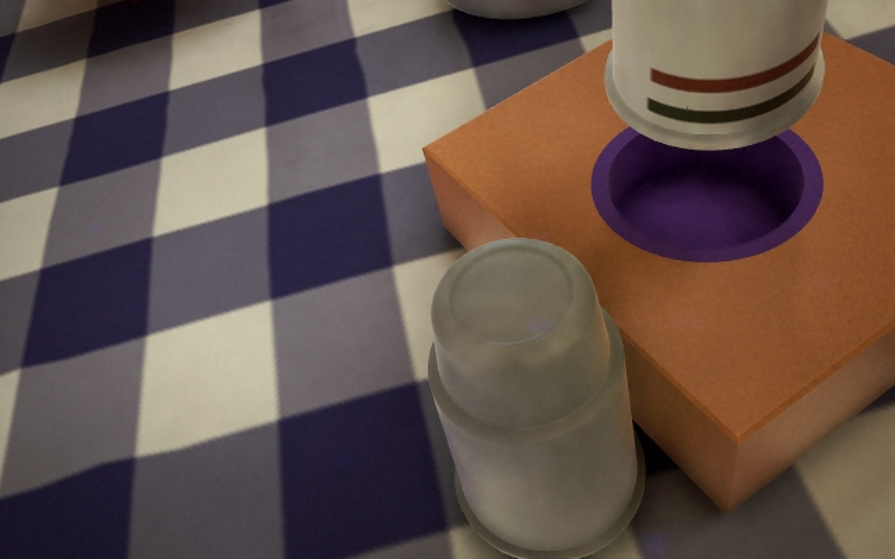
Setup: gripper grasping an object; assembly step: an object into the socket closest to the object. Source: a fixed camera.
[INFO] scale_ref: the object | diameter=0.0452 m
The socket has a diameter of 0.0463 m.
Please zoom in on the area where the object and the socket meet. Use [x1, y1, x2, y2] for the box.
[490, 0, 890, 400]
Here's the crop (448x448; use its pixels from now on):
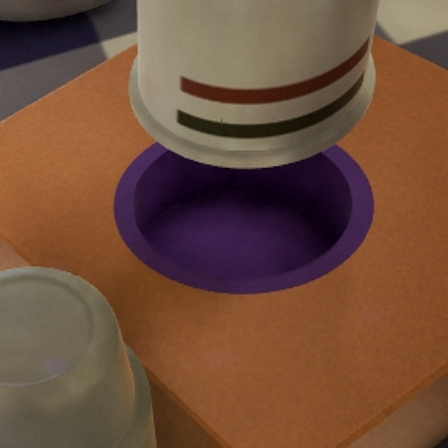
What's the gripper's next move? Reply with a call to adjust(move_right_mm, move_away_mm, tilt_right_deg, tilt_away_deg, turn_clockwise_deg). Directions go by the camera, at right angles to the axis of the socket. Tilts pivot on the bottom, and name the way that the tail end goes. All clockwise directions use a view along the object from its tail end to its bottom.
adjust(-0.2, 0.6, -1, 5, 0)
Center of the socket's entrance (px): (239, 199)
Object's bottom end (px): (247, 86)
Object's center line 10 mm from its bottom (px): (250, 45)
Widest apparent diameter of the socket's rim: 220 px
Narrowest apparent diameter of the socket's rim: 148 px
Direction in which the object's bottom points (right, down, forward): [0.20, 0.56, 0.80]
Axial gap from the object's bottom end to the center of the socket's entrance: 31.0 mm
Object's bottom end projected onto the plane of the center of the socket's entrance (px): (239, 201)
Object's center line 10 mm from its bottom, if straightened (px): (250, 43)
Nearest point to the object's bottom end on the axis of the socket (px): (246, 84)
